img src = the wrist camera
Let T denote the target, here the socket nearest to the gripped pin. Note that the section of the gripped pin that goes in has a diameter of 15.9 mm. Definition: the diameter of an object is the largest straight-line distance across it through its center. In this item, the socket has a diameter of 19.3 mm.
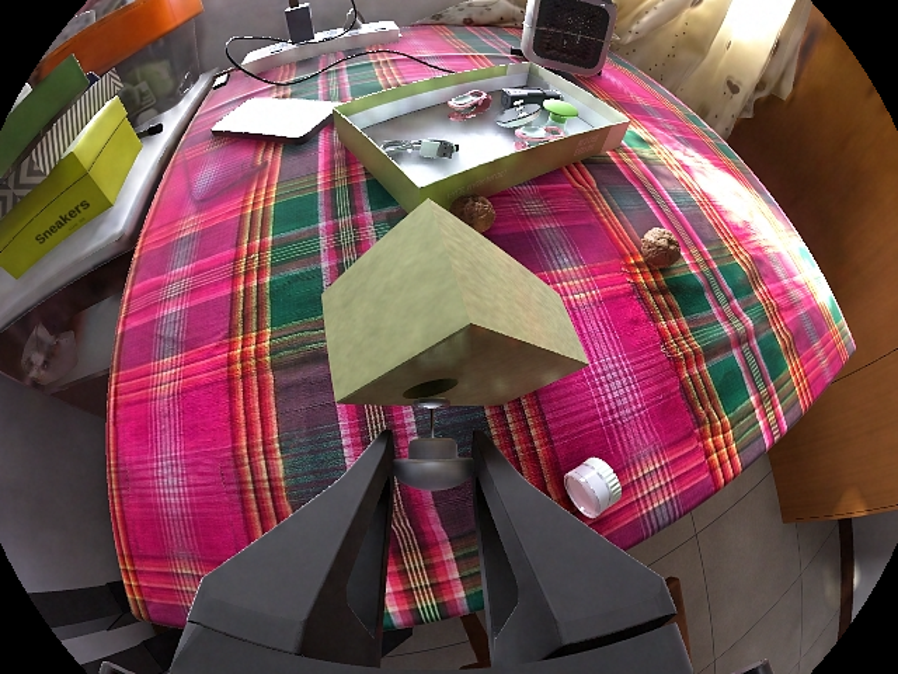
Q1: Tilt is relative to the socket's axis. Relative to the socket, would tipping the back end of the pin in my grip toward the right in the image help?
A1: Yes
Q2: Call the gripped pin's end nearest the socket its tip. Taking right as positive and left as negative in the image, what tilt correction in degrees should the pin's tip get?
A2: -13°
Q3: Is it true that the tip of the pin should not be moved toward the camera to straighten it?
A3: Yes
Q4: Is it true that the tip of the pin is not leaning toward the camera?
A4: No
